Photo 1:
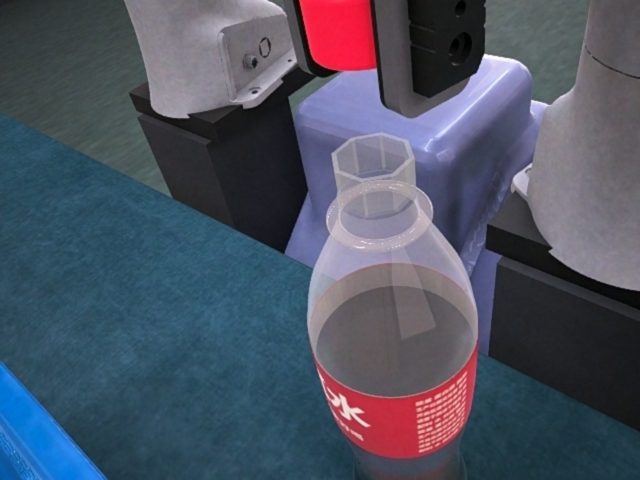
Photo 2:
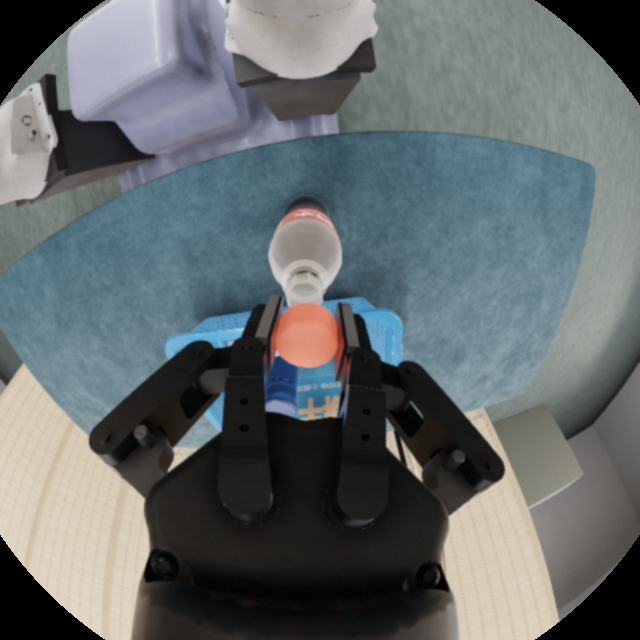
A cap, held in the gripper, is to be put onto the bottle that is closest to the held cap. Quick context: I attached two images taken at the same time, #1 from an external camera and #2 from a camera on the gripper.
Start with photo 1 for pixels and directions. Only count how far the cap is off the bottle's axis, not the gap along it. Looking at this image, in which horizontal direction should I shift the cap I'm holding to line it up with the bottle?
To the left.

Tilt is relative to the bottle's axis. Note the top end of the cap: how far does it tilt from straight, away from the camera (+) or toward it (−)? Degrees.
3°

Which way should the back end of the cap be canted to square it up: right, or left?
It should be canted right.
